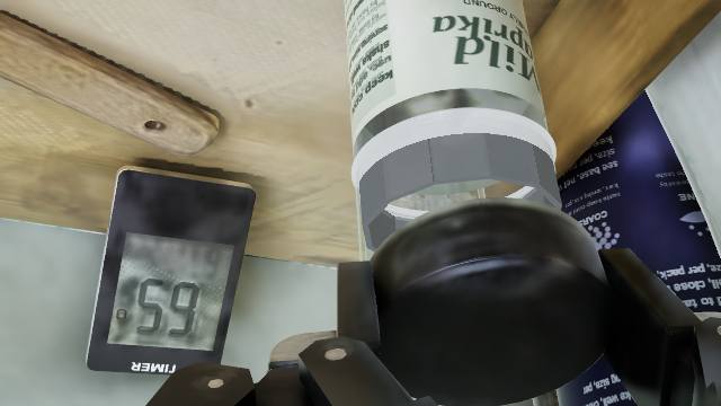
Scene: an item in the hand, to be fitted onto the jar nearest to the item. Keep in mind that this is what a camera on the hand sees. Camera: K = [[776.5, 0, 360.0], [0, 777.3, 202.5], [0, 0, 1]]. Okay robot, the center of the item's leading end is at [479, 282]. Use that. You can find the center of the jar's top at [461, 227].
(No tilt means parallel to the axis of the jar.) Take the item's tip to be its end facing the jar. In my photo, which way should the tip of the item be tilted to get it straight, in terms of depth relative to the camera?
Toward the camera
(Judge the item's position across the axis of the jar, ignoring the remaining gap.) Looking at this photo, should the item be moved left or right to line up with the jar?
It should be moved left.
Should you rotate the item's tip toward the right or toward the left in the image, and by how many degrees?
Toward the right, 3°
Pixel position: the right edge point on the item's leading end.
[598, 262]
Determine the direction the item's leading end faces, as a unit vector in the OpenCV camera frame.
[-0.05, -0.68, 0.73]
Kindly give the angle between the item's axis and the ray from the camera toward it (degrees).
50°
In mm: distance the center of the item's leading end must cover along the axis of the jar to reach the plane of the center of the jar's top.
14 mm
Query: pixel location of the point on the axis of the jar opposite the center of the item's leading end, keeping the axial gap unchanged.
[468, 283]
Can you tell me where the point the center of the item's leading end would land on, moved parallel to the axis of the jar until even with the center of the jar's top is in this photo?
[471, 226]
